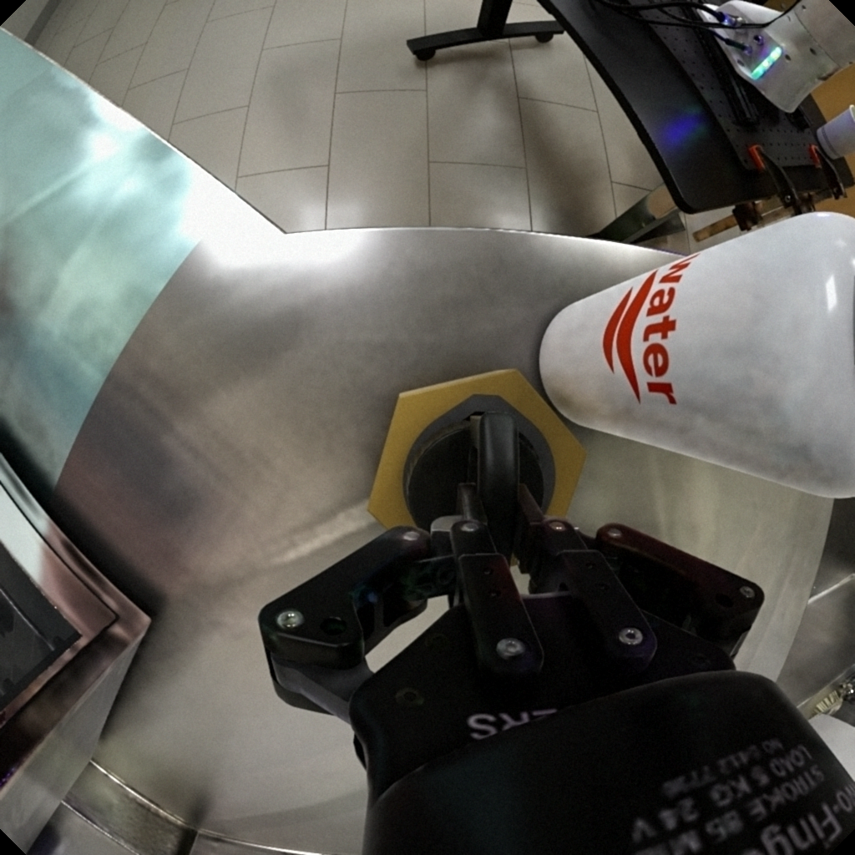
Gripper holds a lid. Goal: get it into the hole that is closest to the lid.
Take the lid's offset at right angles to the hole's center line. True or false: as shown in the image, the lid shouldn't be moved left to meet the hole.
True

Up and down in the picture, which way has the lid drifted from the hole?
Up

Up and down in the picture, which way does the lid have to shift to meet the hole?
Down
